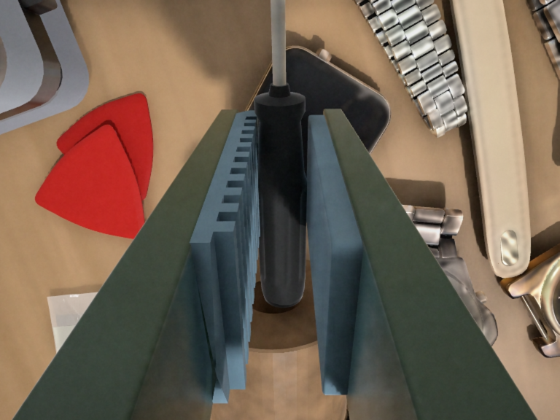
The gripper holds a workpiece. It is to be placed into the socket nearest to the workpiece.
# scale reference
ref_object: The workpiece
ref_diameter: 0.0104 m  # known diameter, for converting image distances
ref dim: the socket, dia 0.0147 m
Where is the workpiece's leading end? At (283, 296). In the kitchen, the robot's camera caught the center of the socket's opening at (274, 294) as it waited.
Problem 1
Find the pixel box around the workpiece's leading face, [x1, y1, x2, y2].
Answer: [263, 283, 302, 311]
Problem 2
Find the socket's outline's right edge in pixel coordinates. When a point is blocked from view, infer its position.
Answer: (303, 294)
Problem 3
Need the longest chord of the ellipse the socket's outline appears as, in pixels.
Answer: 59 px
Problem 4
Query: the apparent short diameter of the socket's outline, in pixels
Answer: 35 px
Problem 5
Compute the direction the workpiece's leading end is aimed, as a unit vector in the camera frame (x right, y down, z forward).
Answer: [0.02, 0.85, 0.52]
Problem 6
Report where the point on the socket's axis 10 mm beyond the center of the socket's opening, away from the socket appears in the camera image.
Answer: (273, 260)
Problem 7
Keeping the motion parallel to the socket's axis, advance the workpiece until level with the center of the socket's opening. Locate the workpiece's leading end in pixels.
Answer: (283, 305)
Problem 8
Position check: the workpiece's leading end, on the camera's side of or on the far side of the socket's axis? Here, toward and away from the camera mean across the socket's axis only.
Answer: Camera's side
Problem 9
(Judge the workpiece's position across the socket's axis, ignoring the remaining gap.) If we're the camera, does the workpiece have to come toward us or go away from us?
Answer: away from us
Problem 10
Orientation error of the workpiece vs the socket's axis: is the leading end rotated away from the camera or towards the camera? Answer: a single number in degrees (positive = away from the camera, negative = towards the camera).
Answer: 7
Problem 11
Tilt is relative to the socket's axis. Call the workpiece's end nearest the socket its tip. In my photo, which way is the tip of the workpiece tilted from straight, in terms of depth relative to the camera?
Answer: Away from the camera
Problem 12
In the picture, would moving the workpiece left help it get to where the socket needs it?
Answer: Yes
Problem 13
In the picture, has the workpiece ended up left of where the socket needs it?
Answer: No
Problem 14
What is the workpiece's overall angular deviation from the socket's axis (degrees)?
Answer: 7 deg
